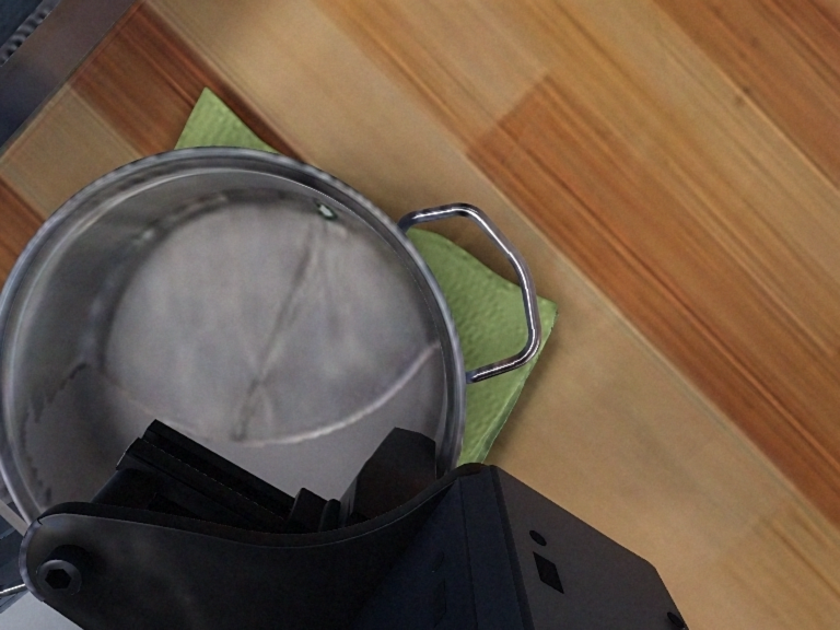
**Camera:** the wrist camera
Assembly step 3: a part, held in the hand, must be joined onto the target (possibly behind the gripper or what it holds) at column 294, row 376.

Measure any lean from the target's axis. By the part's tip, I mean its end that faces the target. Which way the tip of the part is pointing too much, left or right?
It points too much to the right.
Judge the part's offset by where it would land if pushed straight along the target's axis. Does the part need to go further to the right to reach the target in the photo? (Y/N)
Y
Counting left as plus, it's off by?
4 mm
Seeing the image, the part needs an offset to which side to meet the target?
The right
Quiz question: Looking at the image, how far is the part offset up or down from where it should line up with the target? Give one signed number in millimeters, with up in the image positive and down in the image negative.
+3 mm
